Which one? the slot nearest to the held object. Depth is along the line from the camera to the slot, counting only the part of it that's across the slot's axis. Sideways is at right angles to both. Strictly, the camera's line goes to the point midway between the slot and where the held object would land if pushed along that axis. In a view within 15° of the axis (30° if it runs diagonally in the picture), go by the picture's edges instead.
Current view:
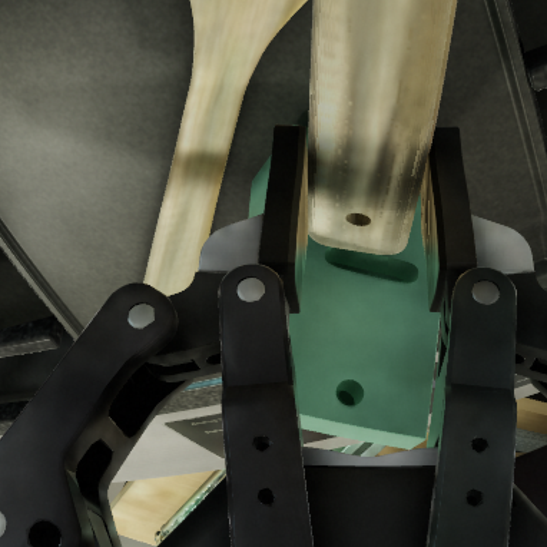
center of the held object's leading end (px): (356, 241)
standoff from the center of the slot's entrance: 1.22 cm
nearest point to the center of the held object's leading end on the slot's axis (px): (382, 245)
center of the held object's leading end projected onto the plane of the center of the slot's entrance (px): (346, 260)
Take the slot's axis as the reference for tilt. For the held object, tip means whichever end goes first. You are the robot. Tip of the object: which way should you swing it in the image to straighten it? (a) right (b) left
b
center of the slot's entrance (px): (372, 264)
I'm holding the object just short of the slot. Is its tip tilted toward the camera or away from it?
Away from the camera.
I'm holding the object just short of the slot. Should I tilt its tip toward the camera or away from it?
Toward the camera.
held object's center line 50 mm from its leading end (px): (366, 144)
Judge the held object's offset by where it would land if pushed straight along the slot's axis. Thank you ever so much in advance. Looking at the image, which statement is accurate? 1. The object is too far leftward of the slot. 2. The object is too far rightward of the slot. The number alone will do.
1
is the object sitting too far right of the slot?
no
